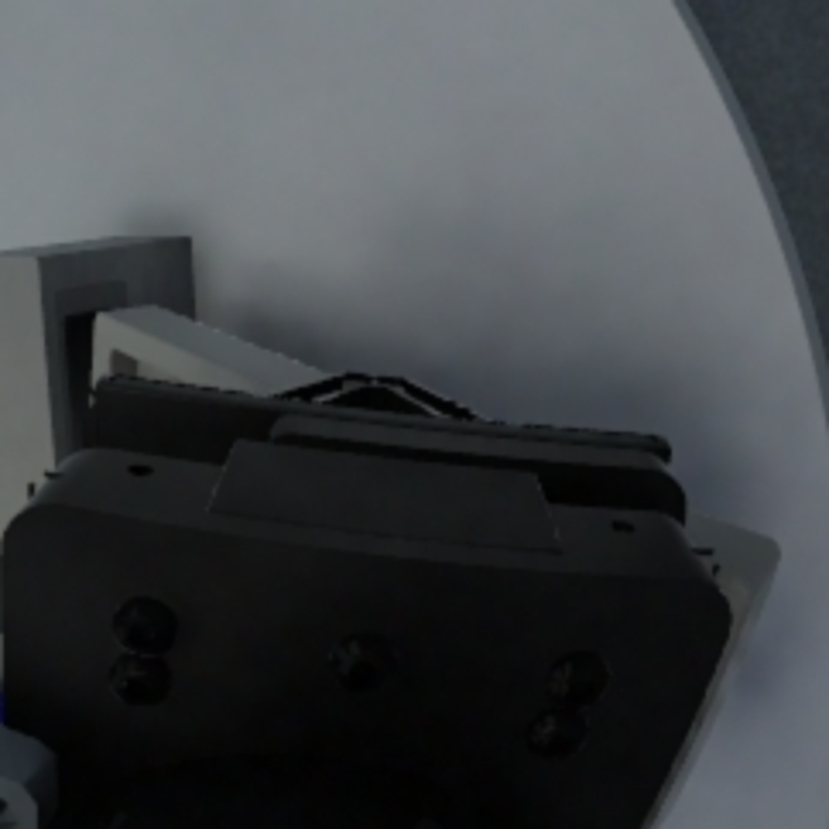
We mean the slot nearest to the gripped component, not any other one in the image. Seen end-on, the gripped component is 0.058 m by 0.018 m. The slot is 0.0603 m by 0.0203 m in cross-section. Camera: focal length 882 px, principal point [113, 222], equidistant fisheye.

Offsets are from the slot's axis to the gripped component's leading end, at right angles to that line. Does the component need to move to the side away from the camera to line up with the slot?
Yes

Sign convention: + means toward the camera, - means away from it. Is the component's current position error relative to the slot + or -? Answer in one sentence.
The error is +.

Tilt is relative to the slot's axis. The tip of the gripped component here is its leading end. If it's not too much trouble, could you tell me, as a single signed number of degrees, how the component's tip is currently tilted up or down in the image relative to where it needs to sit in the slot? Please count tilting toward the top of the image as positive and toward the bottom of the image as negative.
+12°

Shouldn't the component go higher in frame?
No

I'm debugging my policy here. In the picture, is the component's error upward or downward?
Upward

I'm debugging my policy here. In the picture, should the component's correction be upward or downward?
Downward

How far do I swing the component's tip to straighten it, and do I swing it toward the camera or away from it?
3°, toward the camera
